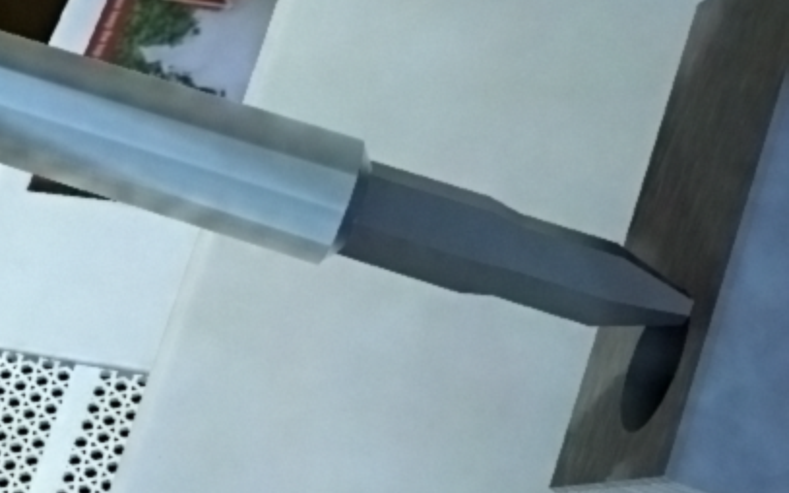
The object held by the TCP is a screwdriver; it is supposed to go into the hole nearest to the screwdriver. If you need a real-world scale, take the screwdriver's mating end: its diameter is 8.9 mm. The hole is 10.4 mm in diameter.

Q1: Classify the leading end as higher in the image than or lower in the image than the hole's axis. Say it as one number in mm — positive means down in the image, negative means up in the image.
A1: -3.7

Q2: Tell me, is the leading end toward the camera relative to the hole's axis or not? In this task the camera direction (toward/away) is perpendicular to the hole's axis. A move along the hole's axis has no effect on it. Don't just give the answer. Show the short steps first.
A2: Leading end at [686, 310], hole at [654, 360]
Gap along the axis ≈ 1.4 mm
Pushed straight in, it lands at [709, 317]
Its miss has a component of 36.3 px toward the camera
Scale that way ≈ 4.77 px/mm
Offset = 36.3 / 4.77 = 7.6 mm
So: yes
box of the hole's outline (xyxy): [620, 287, 690, 432]
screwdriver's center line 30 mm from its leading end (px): [215, 163]
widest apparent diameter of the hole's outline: 154 px
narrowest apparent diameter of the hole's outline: 47 px
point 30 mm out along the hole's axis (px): [209, 221]
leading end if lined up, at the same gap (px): [633, 353]
